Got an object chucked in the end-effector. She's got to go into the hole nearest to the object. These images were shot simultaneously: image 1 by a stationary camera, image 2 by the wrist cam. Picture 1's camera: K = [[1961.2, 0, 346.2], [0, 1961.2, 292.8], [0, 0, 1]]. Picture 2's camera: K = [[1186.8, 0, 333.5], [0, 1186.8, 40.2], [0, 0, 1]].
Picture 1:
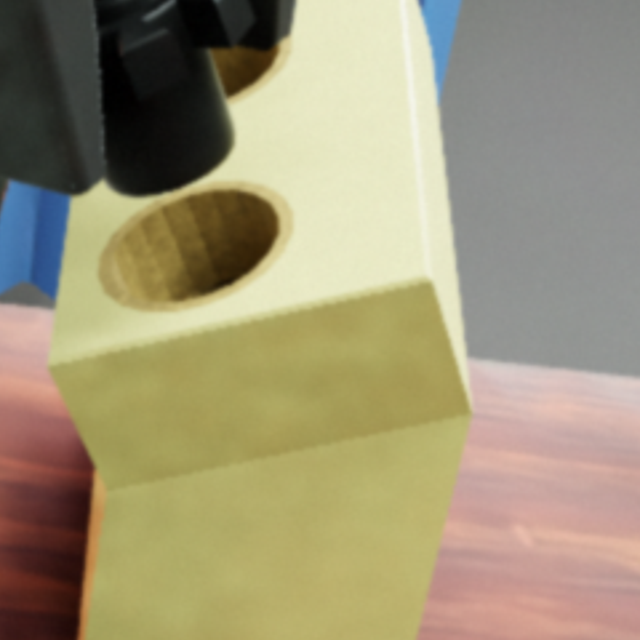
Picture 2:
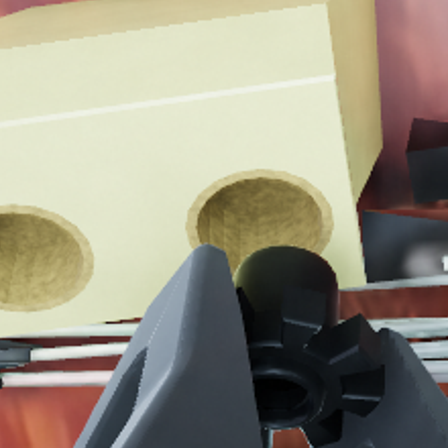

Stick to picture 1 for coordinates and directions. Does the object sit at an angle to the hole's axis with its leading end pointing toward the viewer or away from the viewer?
toward

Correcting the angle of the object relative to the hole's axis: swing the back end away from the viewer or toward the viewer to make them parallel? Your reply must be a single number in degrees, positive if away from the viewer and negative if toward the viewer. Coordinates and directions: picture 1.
-8

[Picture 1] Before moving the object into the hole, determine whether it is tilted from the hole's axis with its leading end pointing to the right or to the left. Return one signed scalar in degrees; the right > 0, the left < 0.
0

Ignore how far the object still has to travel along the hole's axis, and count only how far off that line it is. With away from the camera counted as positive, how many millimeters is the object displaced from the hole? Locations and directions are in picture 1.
-4.0 mm

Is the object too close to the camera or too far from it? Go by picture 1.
Too close
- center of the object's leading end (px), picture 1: [172, 164]
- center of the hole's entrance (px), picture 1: [195, 244]
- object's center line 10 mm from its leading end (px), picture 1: [137, 74]
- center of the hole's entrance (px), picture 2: [260, 226]
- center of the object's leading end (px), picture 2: [286, 276]
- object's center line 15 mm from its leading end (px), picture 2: [277, 369]
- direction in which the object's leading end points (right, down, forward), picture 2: [0.05, -0.60, 0.80]
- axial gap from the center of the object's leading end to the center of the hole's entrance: 12.5 mm
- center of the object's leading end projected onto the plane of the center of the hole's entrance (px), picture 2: [283, 213]
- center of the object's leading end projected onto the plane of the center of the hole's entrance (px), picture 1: [211, 261]

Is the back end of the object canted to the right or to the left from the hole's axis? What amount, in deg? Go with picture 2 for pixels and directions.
7° left

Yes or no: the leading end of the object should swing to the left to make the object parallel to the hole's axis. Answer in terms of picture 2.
yes
